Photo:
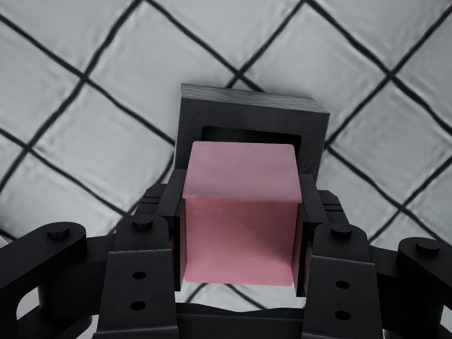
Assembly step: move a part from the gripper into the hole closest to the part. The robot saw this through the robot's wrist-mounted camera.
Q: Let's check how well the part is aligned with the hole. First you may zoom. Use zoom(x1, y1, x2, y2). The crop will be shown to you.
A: zoom(160, 70, 360, 270)
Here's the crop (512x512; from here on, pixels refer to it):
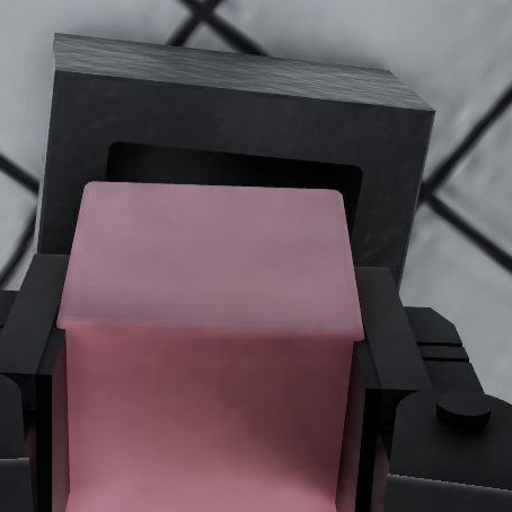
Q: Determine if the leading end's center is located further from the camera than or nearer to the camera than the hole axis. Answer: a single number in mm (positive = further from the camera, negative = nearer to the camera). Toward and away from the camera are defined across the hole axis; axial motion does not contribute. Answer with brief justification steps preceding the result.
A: Leading end at (209, 288), hole at (220, 271)
Gap along the axis ≈ 11.6 mm
Pushed straight in, it lands at (199, 258)
Its miss has a component of 19.4 px nearer to the camera
Scale that way ≈ 6.55 px/mm
Offset = 19.4 / 6.55 = 3.0 mm
=> -3.0
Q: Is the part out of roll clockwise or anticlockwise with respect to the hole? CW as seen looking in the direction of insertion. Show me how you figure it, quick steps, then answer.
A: Across its leading end, its midline runs from (86, 284) to (332, 293)
Matched to the hole, that would run from (86, 272) to (330, 304)
So it's rolled about 7° anticlockwise
=> Anticlockwise
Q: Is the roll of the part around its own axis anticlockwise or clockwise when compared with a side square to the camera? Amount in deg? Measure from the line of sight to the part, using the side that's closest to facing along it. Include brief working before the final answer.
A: Across its leading end, its midline runs from (86, 284) to (332, 293)
Square to the camera, that would run from (86, 285) to (332, 291)
So it's rolled about 1° clockwise
=> 1 deg clockwise
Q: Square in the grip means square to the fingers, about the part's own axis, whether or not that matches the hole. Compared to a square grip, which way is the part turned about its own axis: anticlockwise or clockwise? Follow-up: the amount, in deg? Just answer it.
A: 0 deg
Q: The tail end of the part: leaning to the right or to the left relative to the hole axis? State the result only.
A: Left
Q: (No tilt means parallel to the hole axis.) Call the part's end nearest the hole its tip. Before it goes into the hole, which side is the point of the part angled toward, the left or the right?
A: It's angled toward the right.
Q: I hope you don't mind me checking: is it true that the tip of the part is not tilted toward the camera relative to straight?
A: No
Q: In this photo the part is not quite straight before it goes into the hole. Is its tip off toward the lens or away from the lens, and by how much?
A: Toward the lens, 8°
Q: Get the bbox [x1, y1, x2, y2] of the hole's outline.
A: [82, 140, 364, 391]
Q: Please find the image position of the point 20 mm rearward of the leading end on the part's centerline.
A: (206, 378)
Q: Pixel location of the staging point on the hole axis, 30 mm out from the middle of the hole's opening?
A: (251, 361)
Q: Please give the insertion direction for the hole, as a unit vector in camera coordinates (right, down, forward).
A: [-0.09, -0.35, 0.93]
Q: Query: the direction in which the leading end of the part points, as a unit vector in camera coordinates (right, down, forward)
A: [0.04, -0.51, 0.86]
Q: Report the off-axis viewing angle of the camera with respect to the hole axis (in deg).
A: 22
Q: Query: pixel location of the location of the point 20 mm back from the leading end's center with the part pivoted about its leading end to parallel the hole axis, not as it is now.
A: (228, 351)
